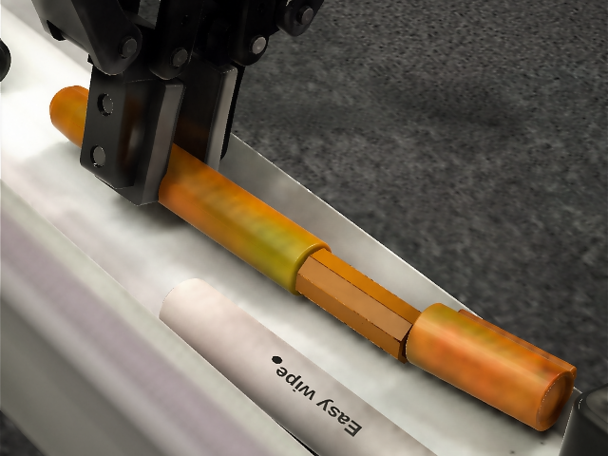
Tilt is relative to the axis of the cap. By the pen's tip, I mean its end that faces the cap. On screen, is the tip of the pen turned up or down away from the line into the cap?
down
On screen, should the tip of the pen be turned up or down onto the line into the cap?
up
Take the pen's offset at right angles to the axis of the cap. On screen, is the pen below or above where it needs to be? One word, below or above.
below
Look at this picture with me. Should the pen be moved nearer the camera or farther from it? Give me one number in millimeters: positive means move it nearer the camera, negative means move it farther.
+2.0 mm
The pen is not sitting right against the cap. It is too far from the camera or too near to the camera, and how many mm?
Too far from the camera, by 2.0 mm.
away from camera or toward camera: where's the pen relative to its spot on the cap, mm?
away from camera, 2.0 mm
